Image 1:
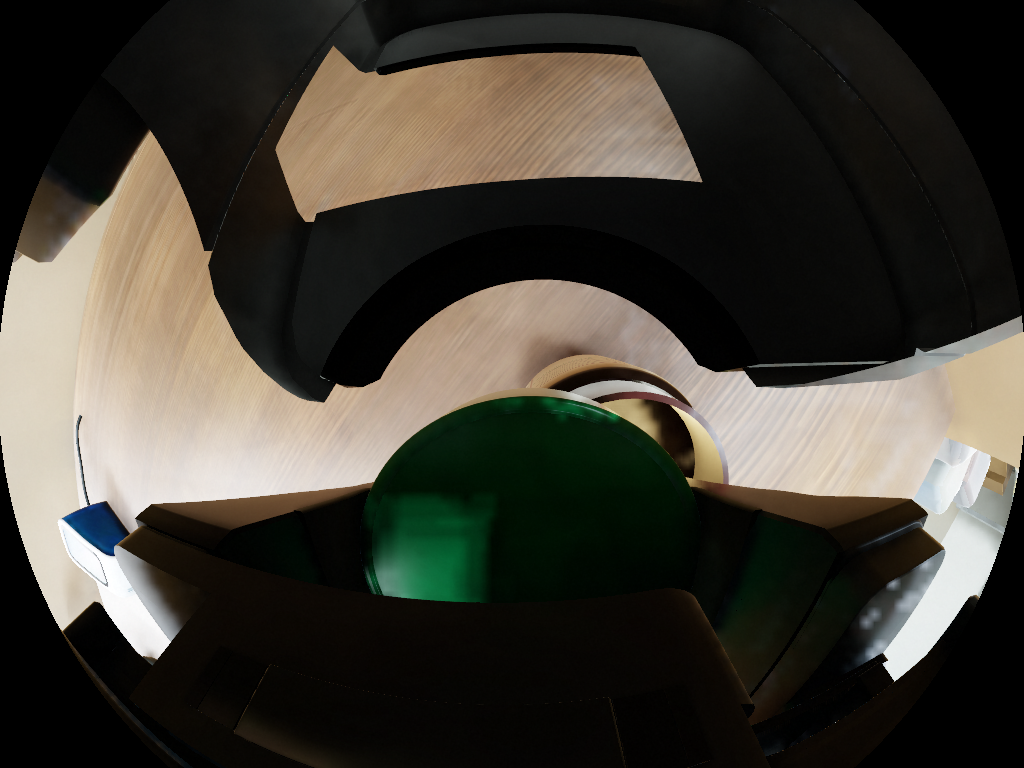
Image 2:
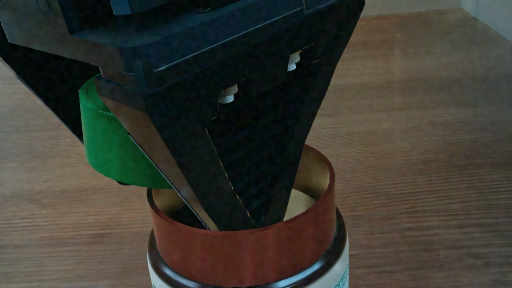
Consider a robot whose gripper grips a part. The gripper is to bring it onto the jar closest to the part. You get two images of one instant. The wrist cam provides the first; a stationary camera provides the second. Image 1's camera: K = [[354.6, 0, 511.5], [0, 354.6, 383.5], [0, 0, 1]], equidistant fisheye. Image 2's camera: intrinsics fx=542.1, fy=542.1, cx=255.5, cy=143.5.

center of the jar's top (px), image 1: (624, 507)
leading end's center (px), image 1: (530, 531)
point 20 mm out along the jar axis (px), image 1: (645, 552)
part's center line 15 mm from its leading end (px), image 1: (530, 563)
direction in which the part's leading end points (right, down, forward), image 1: [0.06, -0.03, 1.00]
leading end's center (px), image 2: (188, 142)
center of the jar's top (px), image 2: (240, 177)
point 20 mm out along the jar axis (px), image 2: (234, 120)
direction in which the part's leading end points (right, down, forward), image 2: [-0.01, 0.92, 0.40]
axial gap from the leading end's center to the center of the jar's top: 5.8 mm
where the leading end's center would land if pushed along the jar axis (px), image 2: (191, 157)
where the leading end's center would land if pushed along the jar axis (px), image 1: (531, 518)

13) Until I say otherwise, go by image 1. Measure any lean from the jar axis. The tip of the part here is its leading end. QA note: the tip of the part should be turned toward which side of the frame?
Right

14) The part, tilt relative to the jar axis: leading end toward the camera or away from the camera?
away

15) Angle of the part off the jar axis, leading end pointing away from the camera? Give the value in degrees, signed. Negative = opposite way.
+6
